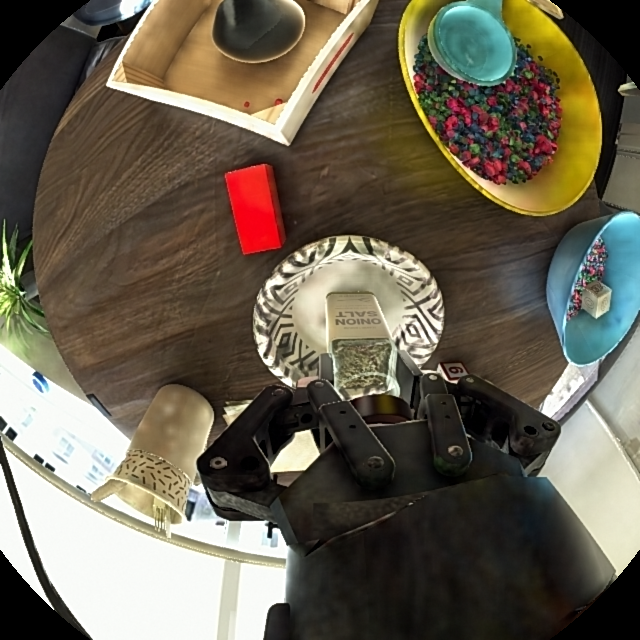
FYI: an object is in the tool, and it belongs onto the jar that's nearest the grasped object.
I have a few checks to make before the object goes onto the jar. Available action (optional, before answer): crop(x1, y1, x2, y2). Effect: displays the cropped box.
crop(300, 330, 430, 460)
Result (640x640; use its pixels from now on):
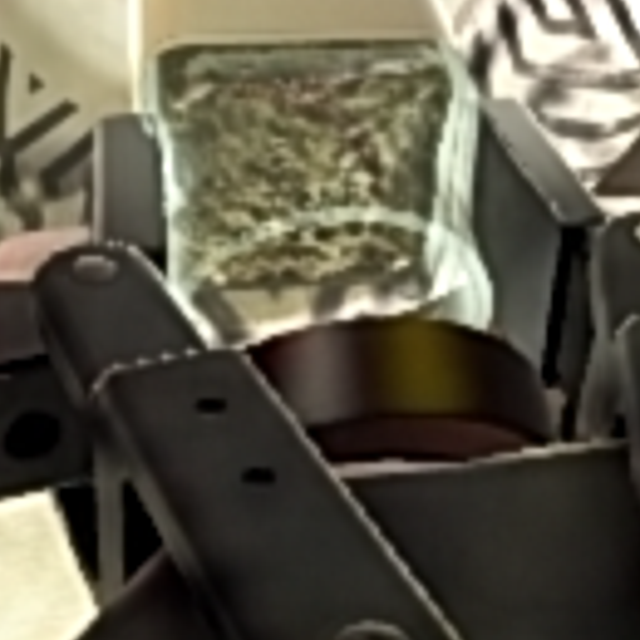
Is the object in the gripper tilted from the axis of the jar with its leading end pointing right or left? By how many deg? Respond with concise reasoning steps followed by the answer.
Leading end at x=350, y=443
10 mm back along its center line: x=361, y=519
If it were straight, that would be at x=363, y=515
The difference has a component of 2.8 px left
At about 9.64 px/mm, that's 2.8 / 9.64 = 0.3 mm
Its rear end leans asin(0.3 / 10) = 2° that way, so its leading end points right
Answer: Right, 2°
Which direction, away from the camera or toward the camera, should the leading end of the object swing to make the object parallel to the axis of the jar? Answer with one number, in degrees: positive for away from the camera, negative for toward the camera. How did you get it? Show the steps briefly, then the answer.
If it were straight, the object would be seen about 52° from end-on
It's seen about 56° from end-on
Its rear end leans 56 - 52 = 4° away from the camera, so its leading end points toward the camera
Answer: 4
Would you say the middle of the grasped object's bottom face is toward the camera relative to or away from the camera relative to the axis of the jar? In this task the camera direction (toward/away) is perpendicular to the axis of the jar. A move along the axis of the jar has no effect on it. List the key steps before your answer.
Leading end at x=350, y=443, jar at x=328, y=332
Gap along the axis ≈ 14.3 mm
Pushed straight on, it lands at x=332, y=349
Its miss has a component of 17.8 px away from the camera
Scale that way ≈ 5.77 px/mm
Offset = 17.8 / 5.77 = 3.1 mm
Answer: Away
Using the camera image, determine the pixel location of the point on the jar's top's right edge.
x=492, y=297
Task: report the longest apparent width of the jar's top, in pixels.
336 px
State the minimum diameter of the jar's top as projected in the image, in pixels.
227 px
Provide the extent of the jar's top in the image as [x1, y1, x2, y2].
[162, 208, 493, 436]
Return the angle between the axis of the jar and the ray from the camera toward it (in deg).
47°
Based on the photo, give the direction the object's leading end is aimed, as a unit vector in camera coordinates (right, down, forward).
[0.01, -0.56, 0.83]
